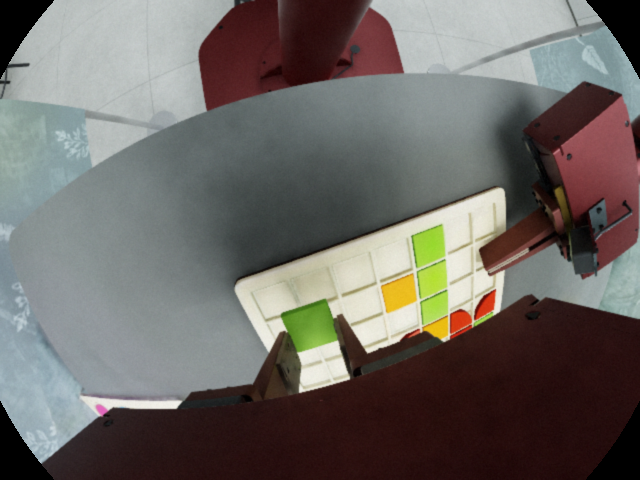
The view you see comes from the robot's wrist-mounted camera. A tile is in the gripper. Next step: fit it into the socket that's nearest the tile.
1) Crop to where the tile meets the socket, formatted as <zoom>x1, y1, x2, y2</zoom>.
<zoom>220, 240, 350, 370</zoom>
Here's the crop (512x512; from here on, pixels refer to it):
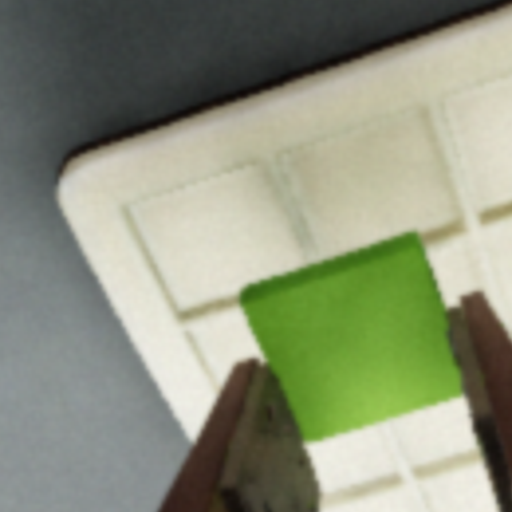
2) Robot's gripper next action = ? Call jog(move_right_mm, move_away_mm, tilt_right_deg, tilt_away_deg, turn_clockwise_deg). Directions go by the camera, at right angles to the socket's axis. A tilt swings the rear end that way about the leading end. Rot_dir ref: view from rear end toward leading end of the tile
jog(6.5, -2.7, 1, 8, 1)
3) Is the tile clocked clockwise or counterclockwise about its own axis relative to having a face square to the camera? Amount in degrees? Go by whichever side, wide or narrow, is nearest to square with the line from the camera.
15° counterclockwise
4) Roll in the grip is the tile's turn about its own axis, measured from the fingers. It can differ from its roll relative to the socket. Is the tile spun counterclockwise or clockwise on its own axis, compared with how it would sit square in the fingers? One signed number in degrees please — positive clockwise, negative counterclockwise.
-2
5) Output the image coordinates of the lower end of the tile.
(359, 335)
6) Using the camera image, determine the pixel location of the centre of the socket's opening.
(375, 194)
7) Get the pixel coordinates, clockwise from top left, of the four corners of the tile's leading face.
(239, 287), (417, 228), (472, 376), (306, 429)
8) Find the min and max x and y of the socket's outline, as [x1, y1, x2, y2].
[275, 103, 469, 277]
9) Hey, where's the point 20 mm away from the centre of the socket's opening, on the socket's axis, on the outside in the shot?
(389, 256)
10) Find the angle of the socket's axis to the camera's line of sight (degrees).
30
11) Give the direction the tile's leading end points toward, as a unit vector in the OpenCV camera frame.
[-0.08, -0.18, 0.98]
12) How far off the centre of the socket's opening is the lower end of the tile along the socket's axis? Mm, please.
35 mm
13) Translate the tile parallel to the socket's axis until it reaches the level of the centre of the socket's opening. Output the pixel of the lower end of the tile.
(340, 214)
